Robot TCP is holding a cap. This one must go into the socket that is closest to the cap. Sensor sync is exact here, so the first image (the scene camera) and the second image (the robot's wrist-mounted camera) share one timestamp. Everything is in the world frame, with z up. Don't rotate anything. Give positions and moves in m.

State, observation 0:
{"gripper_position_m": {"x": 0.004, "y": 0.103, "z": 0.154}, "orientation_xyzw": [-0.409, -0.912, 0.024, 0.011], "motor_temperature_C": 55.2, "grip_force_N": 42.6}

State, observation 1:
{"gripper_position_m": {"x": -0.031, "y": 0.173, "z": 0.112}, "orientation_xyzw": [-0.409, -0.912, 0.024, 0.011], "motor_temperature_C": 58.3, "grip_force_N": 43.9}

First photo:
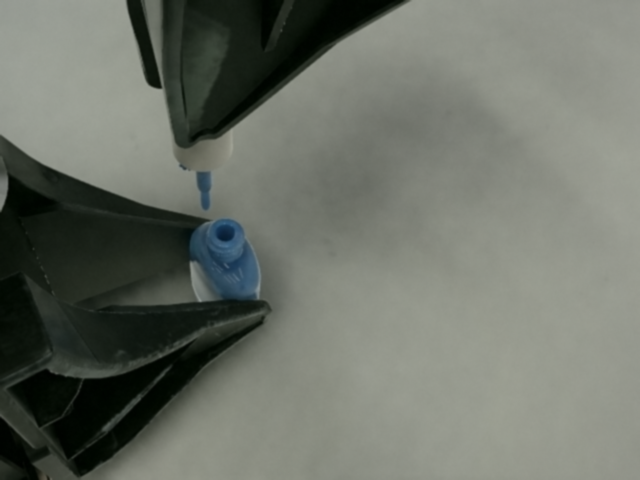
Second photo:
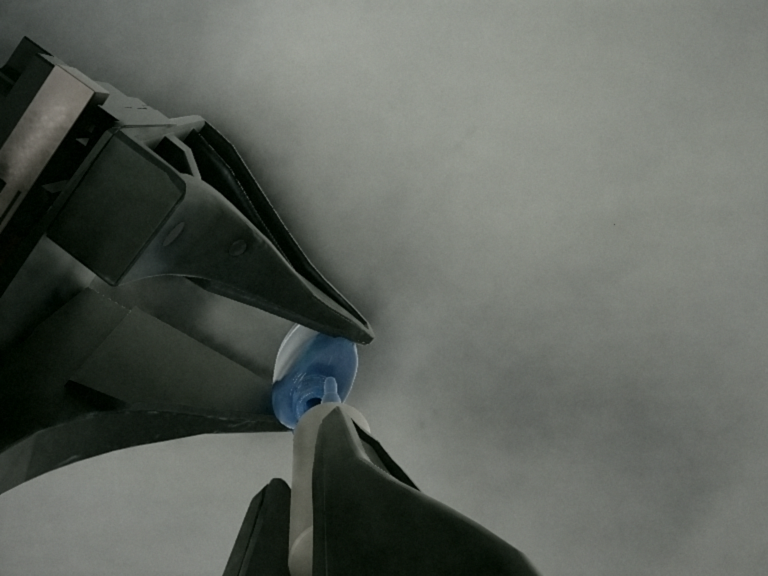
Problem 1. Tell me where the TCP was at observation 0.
{"x": 0.004, "y": 0.103, "z": 0.154}

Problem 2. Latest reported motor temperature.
58.3 C

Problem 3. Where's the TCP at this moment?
{"x": -0.031, "y": 0.173, "z": 0.112}
